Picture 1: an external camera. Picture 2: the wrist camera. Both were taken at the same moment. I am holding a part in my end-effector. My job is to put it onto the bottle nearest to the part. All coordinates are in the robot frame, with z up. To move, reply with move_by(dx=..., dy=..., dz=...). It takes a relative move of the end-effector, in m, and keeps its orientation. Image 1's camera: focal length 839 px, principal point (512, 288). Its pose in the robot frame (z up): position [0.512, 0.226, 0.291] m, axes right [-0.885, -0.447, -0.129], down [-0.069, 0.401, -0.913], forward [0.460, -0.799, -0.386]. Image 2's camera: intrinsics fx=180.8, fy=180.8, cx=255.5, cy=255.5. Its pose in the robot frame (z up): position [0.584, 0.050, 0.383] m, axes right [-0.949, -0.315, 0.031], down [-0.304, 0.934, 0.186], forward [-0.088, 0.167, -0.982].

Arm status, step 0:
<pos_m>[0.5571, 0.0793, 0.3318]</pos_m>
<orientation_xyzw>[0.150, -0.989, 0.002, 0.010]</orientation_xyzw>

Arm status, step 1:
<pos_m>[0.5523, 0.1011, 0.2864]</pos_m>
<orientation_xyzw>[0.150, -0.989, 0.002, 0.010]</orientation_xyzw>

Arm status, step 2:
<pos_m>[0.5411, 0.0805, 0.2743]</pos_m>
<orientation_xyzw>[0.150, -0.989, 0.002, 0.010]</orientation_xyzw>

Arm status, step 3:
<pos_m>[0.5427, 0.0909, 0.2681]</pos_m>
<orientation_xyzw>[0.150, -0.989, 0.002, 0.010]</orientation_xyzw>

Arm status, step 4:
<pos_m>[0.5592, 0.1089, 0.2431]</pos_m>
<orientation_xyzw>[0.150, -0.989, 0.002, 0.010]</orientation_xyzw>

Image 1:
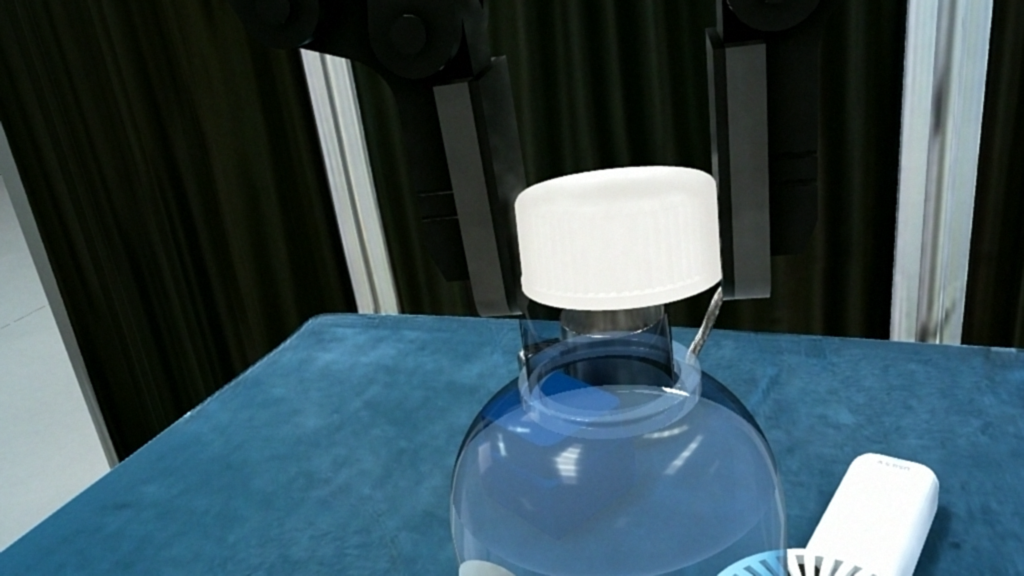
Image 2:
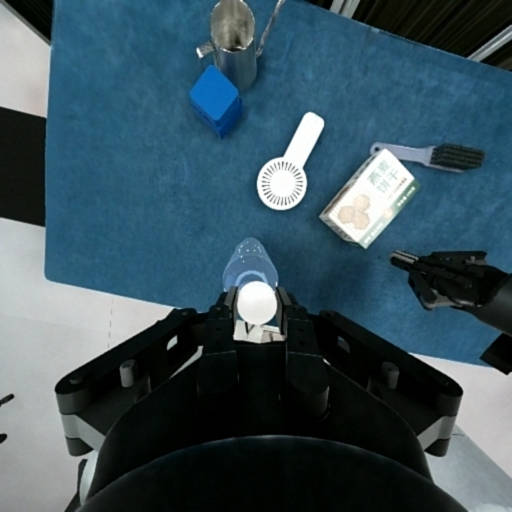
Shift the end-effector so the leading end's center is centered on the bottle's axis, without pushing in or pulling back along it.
move_by(dx=0.0051, dy=-0.0028, dz=0.0000)
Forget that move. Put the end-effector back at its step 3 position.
move_by(dx=-0.0165, dy=-0.0180, dz=0.0250)
